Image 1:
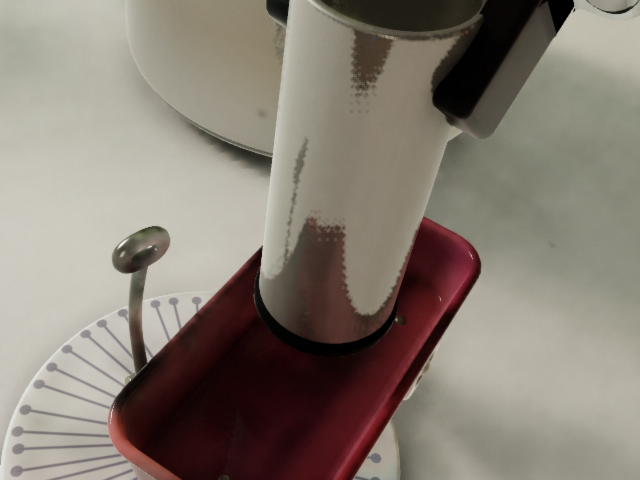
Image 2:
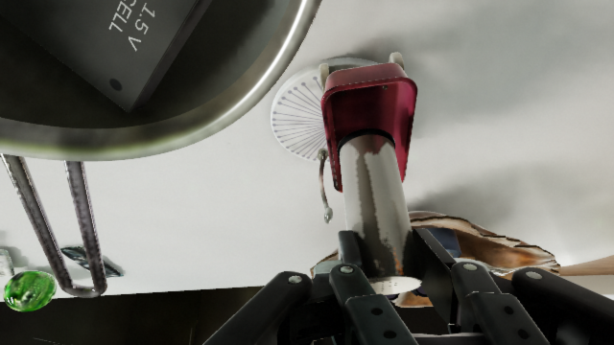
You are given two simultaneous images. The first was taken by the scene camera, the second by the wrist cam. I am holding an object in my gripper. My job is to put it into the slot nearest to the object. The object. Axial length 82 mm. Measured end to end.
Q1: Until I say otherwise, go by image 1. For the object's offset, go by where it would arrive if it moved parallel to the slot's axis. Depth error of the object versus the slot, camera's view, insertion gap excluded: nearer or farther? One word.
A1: farther

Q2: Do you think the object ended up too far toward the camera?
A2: No

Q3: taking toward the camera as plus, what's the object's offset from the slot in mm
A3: -6.1 mm
